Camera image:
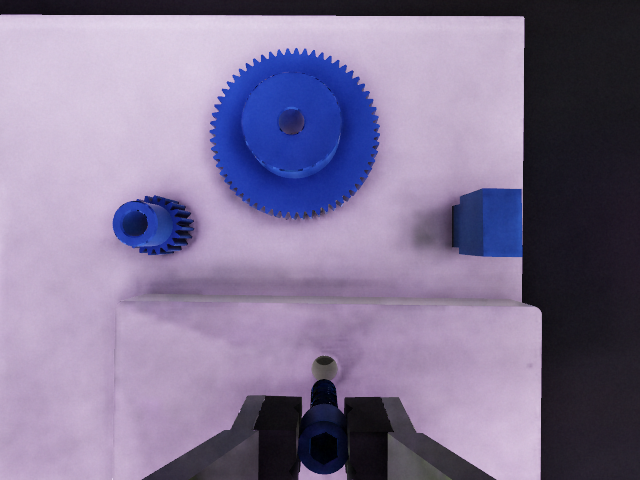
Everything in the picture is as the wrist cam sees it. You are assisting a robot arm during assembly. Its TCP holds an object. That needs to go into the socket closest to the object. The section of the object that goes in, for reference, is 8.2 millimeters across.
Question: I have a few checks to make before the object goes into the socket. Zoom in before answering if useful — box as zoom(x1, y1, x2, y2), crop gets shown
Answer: zoom(250, 320, 400, 470)
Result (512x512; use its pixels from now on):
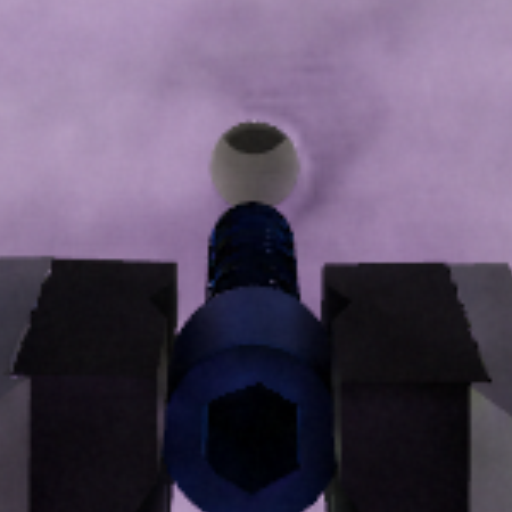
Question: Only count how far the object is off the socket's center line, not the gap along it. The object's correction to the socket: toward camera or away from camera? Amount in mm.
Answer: Toward camera, 4 mm.
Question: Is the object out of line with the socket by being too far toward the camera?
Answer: No
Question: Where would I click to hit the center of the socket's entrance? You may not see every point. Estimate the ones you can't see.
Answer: [254, 166]
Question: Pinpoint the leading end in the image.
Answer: [251, 241]
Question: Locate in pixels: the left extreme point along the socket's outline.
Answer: [210, 166]
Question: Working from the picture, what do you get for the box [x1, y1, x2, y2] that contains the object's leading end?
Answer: [208, 198, 294, 285]
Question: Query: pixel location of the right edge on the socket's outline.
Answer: [298, 166]
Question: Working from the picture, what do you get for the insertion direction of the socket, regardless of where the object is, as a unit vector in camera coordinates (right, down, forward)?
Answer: [0.01, 0.00, 1.00]
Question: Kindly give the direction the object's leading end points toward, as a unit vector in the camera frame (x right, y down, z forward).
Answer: [0.02, 0.02, 1.00]
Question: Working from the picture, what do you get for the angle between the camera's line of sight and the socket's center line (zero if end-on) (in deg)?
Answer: 23.5°
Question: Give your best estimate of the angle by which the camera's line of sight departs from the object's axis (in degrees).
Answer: 26.1°
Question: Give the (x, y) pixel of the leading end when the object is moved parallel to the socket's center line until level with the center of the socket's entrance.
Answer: [251, 209]
